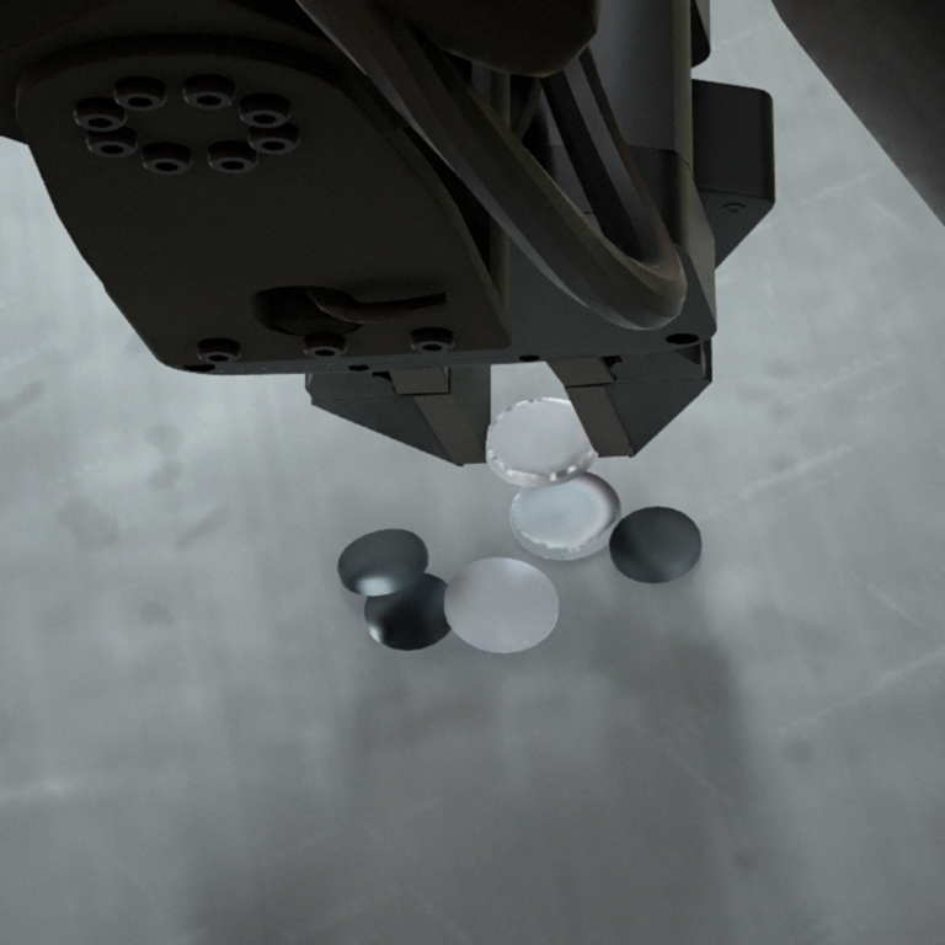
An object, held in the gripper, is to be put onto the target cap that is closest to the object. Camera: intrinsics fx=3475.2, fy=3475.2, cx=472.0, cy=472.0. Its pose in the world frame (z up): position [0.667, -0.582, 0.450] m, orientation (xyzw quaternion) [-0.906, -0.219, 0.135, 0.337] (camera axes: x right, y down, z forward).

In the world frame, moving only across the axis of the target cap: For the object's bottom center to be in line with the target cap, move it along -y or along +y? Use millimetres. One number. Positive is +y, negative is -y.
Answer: 9.9
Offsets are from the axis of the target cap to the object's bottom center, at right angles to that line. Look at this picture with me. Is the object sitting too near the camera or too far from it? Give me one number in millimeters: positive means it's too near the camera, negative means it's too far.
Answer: +10.2 mm
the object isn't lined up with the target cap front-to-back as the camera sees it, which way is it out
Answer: forward, toward the camera
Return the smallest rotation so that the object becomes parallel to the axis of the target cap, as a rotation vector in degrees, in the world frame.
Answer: [3, 3, 0]
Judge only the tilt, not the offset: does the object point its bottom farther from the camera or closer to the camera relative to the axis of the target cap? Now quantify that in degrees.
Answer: 4.0° closer
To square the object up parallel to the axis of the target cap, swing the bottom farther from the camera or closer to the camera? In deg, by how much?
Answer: 4.0° farther
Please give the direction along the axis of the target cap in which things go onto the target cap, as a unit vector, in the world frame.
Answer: [0.00, 0.00, -1.00]
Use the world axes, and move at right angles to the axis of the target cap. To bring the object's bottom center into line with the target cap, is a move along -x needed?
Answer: yes
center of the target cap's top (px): (564, 507)
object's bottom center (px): (542, 447)
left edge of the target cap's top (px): (508, 514)
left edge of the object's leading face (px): (484, 454)
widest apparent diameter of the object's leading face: 117 px
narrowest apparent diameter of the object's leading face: 80 px
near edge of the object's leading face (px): (547, 487)
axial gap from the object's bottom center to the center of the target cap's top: 26.9 mm
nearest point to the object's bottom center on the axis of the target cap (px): (552, 400)
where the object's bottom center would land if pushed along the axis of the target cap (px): (555, 553)
